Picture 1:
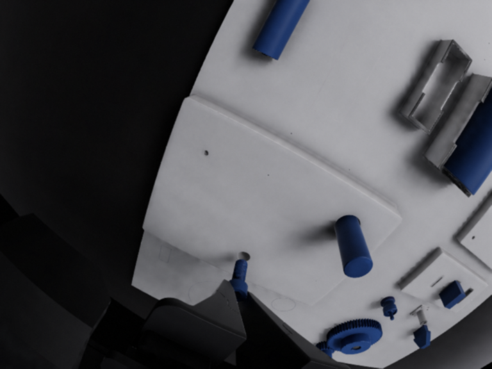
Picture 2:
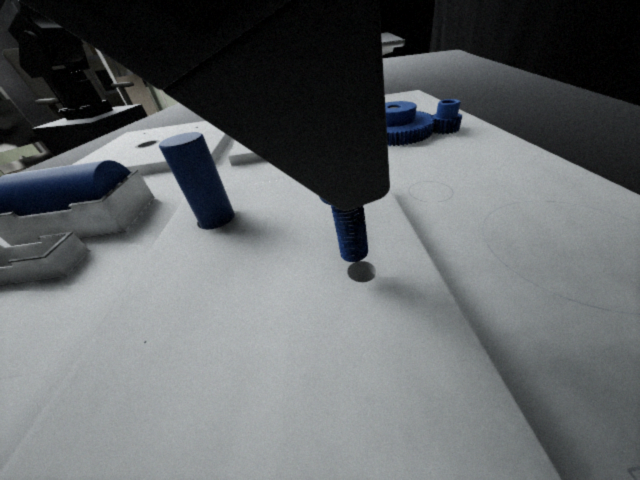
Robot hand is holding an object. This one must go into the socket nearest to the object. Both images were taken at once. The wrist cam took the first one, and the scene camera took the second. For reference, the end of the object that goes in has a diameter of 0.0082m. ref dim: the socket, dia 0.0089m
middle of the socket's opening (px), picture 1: [243, 256]
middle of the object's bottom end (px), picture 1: [241, 263]
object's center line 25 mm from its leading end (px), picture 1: [236, 291]
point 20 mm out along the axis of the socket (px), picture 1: [238, 277]
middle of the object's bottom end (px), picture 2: [354, 252]
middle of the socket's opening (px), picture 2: [361, 271]
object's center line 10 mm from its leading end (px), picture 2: [350, 225]
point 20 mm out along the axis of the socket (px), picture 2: [361, 220]
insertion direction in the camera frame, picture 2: [0.11, 0.76, 0.64]
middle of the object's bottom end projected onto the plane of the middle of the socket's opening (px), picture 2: [355, 274]
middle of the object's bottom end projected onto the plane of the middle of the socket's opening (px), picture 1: [243, 254]
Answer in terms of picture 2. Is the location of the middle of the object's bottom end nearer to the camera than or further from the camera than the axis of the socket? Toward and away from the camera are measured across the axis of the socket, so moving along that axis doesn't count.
nearer
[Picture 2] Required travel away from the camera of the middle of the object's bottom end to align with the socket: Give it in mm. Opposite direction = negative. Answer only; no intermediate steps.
1.3
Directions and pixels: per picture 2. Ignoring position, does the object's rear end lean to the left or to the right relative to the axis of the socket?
left
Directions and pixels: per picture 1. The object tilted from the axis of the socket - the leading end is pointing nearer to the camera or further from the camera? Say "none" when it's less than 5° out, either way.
none
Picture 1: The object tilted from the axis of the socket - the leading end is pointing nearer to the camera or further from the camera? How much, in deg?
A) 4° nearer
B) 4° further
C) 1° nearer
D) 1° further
B
